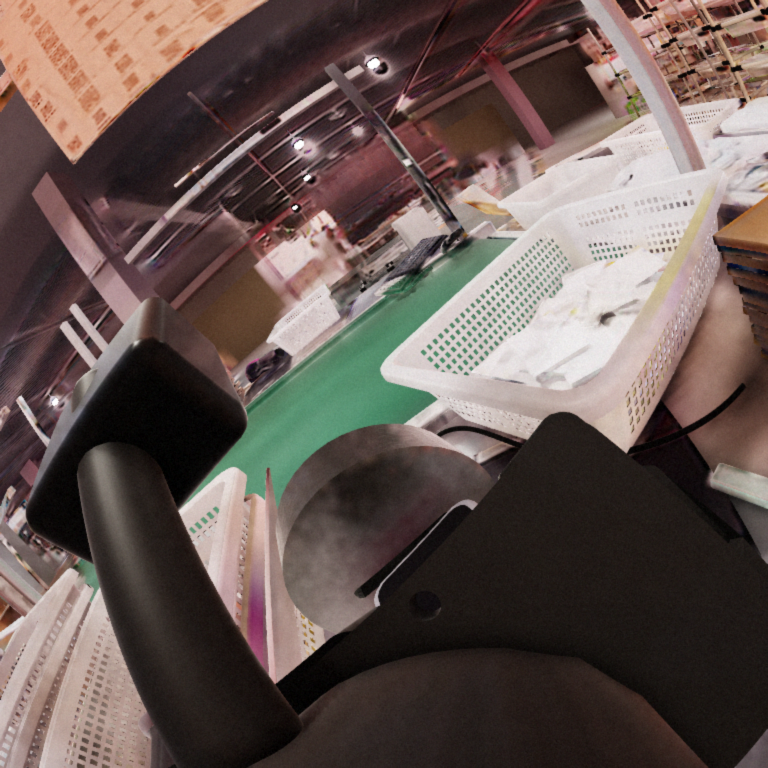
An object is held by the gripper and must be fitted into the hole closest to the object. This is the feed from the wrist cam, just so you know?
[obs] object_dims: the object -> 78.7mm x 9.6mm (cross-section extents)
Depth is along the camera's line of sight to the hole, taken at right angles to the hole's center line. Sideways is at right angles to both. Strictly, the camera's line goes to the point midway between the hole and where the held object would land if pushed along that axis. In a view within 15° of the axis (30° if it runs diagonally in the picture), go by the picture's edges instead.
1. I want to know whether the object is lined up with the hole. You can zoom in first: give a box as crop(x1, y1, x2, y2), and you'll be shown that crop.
crop(320, 430, 540, 650)
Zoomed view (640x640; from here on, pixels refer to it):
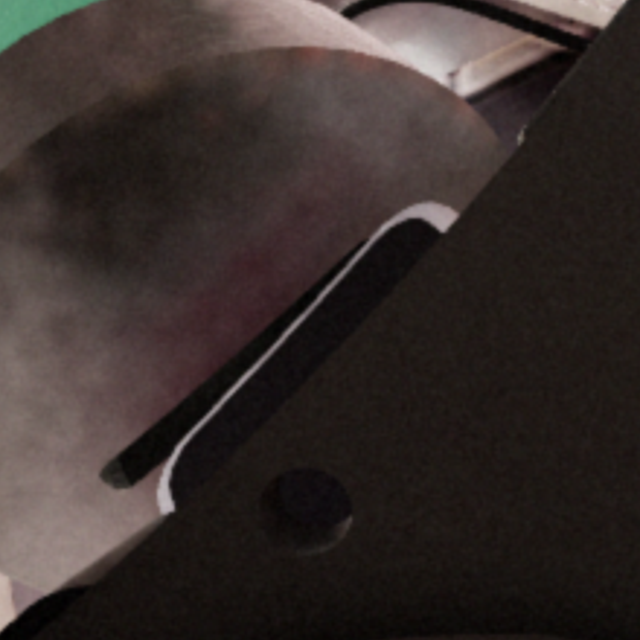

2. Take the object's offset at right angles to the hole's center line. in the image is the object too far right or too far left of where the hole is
too far right

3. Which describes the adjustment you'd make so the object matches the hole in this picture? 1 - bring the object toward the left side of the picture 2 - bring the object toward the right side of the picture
1

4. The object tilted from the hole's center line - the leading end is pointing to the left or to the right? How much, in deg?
2 degrees right

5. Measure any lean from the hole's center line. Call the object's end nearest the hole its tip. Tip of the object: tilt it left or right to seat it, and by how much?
Left by 2°

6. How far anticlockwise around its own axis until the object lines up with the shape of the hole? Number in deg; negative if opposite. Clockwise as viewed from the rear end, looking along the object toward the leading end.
-6

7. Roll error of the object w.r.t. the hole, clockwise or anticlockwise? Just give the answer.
Anticlockwise

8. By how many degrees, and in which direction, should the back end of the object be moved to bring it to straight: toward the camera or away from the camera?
12°, away from the camera

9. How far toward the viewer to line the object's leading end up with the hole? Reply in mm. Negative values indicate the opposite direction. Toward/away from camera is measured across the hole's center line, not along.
-15

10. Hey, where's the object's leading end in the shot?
[294, 344]

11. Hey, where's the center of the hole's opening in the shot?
[244, 370]

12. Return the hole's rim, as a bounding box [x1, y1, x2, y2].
[101, 239, 387, 488]

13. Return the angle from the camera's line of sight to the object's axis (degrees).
31

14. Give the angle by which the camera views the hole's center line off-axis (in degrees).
43

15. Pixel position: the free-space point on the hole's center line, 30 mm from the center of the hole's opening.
[302, 455]

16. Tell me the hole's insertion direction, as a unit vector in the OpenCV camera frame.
[-0.33, -0.19, 0.92]

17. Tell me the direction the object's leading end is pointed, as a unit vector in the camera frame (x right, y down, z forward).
[-0.20, -0.04, 0.98]

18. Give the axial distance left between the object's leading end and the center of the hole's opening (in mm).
18

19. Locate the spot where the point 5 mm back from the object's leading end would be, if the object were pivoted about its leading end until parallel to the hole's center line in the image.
[305, 358]

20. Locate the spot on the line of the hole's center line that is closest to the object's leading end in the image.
[277, 419]

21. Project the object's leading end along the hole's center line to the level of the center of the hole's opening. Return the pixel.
[258, 297]

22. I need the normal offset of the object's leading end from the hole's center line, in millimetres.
19
